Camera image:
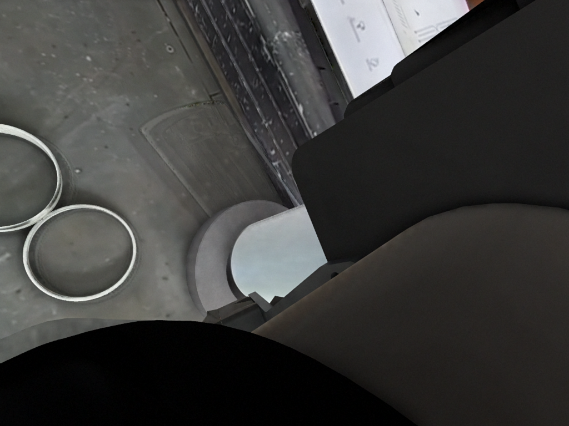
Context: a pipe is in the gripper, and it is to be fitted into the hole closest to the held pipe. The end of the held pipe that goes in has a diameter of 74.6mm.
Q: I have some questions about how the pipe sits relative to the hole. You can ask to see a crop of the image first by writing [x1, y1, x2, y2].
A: [210, 200, 360, 350]
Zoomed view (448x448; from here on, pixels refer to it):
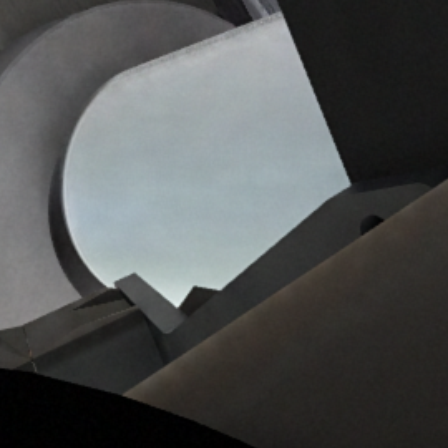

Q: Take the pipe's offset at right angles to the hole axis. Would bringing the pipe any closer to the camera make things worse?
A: Yes

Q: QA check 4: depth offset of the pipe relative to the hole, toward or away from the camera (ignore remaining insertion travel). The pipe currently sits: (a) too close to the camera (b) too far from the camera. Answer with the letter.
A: a

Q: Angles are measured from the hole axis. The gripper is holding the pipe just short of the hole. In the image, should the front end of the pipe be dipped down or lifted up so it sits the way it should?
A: up

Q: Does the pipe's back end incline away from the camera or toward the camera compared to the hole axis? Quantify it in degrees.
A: 0°

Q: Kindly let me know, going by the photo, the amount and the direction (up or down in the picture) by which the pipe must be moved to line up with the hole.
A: Down, 6.4 mm

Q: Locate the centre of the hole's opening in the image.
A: (160, 202)

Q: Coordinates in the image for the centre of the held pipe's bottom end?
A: (168, 182)

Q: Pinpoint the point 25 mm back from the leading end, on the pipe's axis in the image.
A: (210, 175)

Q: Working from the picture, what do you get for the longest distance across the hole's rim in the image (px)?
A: 243 px

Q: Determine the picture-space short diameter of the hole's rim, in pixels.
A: 209 px

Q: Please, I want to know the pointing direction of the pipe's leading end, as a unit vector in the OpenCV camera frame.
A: [-0.52, 0.20, 0.83]

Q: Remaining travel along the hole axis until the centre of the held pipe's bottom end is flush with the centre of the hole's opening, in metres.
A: 0.0079 m
